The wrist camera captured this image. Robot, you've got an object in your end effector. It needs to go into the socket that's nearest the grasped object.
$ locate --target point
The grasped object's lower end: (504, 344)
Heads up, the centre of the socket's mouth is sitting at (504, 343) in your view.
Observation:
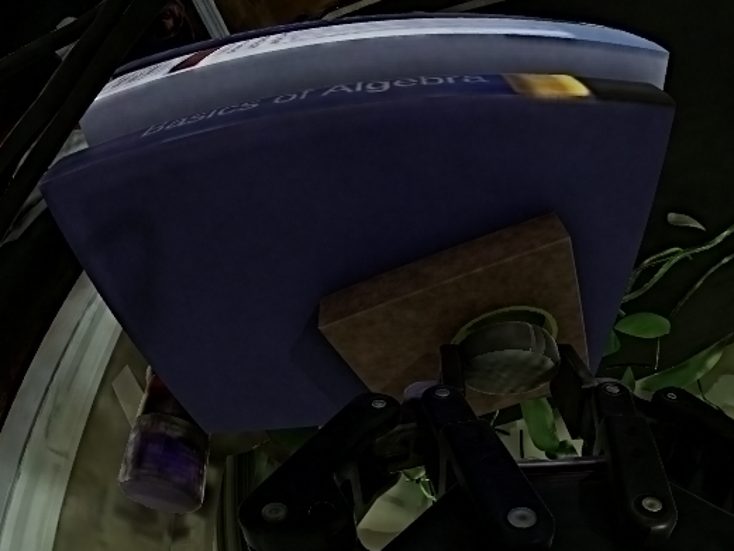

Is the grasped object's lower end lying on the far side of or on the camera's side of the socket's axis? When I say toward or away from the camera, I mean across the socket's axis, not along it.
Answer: Camera's side
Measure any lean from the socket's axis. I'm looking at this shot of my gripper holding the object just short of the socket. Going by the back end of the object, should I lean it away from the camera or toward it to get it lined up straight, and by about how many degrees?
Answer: Toward the camera, 4°
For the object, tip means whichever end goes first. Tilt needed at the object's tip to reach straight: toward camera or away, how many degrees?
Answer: Away, 4°
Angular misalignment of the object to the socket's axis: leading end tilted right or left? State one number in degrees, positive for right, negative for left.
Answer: 9
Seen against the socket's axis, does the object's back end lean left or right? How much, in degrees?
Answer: 9° left
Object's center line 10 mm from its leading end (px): (507, 365)
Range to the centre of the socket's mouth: 18.0 cm
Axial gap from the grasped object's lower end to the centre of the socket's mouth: 4 mm
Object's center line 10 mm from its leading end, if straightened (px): (510, 363)
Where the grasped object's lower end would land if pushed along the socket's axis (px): (502, 336)
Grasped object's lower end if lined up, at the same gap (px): (506, 350)
